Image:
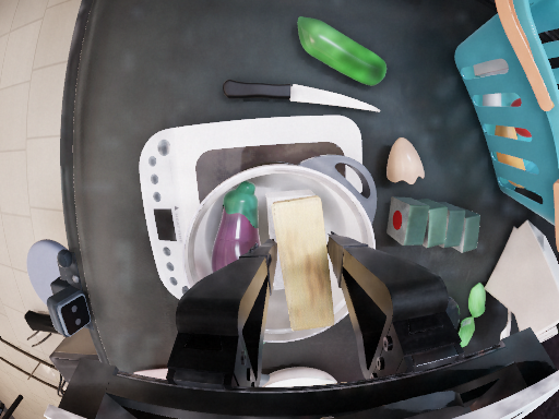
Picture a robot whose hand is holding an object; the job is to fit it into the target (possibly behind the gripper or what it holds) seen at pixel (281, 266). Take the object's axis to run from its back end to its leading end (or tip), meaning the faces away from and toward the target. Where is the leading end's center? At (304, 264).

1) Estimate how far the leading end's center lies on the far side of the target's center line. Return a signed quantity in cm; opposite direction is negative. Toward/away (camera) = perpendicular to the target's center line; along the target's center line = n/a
-0.05
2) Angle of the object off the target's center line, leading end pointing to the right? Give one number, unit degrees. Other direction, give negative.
4
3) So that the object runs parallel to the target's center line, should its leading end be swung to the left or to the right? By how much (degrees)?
left, 4 degrees
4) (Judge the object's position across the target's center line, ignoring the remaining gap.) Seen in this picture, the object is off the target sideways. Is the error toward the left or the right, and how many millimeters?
Toward the right, 13.4 mm
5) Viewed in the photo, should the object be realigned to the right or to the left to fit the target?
Left
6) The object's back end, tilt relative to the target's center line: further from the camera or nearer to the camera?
nearer
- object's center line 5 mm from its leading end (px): (305, 267)
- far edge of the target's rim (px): (299, 337)
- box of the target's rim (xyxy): [186, 168, 373, 338]
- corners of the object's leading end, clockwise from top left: (271, 201), (318, 194), (332, 317), (291, 323)
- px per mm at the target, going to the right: 1.7
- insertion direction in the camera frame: [-0.06, -0.24, 0.97]
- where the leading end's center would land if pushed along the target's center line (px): (303, 260)
